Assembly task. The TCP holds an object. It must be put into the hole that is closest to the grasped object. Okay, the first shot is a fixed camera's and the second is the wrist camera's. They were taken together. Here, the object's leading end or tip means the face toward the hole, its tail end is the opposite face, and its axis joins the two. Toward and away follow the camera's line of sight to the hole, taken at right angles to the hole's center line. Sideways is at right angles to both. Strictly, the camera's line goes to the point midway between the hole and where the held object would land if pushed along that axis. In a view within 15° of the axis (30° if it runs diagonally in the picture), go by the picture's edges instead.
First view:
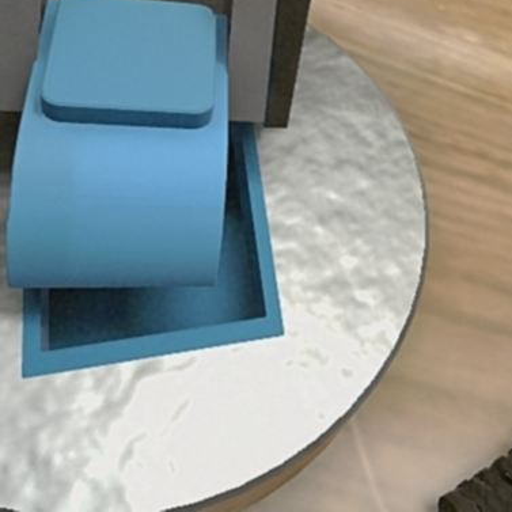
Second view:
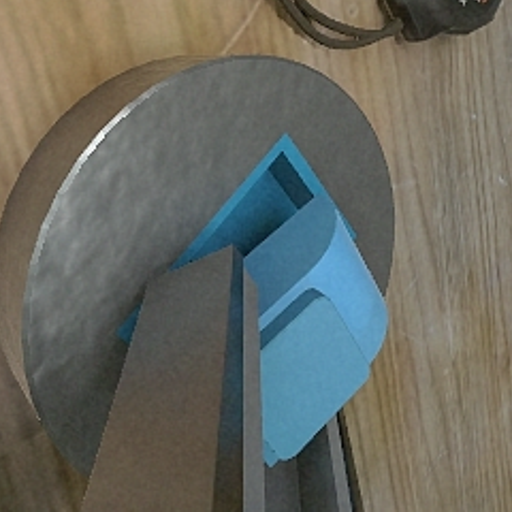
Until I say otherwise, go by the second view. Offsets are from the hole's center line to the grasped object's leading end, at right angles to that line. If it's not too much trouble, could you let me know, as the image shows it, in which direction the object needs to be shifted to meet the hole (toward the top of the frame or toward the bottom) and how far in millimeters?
Toward the top of the frame, 2.9 mm

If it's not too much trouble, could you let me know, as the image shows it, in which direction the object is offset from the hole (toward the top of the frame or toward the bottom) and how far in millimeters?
Toward the bottom of the frame, 2.9 mm

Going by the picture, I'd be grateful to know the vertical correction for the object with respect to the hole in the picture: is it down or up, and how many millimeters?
Up, 2.9 mm

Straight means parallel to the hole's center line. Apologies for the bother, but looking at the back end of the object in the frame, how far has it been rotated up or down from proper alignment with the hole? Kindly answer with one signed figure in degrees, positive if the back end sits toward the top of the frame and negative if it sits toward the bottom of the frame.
-7°

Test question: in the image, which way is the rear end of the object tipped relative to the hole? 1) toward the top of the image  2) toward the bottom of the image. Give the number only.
2

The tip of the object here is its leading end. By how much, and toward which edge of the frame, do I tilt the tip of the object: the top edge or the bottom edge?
7° toward the bottom edge

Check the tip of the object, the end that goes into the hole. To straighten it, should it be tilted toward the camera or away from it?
Toward the camera

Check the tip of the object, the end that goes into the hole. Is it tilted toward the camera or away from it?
Away from it

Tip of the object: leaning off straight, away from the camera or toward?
Away

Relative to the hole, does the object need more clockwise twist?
No.

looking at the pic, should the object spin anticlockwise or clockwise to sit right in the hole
anticlockwise

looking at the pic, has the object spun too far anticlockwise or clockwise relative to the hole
clockwise

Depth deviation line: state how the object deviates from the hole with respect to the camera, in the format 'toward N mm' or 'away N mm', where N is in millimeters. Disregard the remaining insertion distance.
away 3.1 mm

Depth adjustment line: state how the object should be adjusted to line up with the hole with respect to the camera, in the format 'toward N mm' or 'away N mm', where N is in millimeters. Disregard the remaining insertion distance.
toward 3.1 mm
